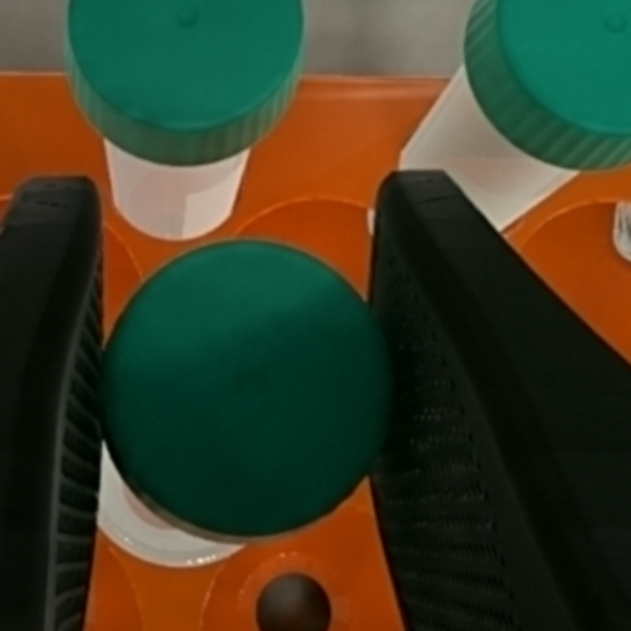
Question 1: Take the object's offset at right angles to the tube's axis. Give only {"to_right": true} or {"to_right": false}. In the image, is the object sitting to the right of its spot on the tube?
{"to_right": true}
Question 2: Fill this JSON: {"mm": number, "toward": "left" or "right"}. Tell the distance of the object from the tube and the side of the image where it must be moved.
{"mm": 4, "toward": "left"}
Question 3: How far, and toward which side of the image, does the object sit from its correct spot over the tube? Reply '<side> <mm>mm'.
right 4mm
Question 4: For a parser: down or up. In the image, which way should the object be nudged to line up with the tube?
down
